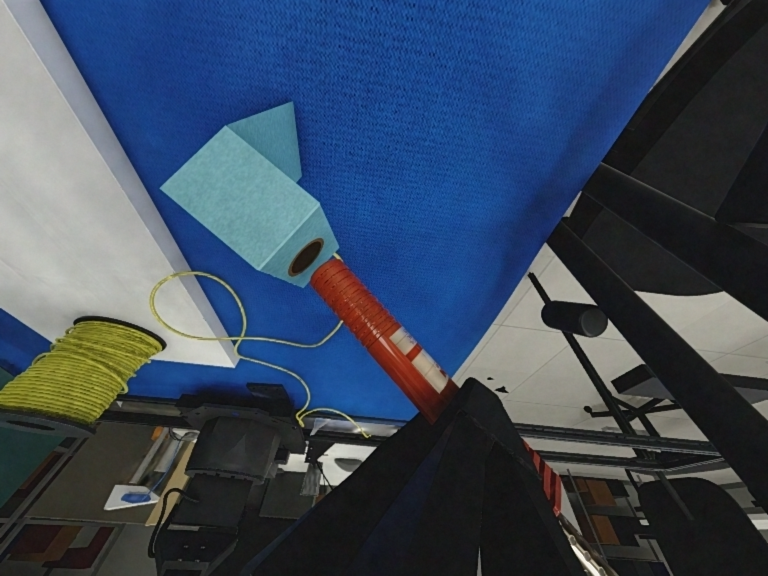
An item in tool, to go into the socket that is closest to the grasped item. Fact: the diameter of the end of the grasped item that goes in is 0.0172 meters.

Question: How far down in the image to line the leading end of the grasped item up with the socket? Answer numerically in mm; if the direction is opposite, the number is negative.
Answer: 0
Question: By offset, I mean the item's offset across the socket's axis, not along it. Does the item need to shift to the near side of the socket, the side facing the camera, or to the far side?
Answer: far
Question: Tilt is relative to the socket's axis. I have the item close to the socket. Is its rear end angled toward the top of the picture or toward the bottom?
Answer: Bottom
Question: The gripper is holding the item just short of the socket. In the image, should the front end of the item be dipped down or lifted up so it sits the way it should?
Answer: down
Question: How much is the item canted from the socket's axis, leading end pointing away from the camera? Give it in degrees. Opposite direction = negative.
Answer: +8
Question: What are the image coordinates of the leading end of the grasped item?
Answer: (325, 271)
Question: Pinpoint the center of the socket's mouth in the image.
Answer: (306, 257)
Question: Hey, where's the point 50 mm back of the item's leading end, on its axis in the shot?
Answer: (405, 361)
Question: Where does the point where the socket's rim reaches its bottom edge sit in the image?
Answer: (293, 272)
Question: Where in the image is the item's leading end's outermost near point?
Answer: (318, 265)
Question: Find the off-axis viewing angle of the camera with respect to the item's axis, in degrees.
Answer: 67 degrees
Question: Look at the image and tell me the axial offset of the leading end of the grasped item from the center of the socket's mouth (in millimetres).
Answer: 11 mm
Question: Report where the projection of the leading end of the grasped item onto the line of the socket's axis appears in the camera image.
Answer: (325, 273)
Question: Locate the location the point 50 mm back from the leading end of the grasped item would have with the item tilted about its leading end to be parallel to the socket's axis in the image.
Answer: (415, 346)
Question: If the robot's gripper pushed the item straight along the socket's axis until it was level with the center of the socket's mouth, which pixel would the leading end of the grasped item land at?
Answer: (305, 255)
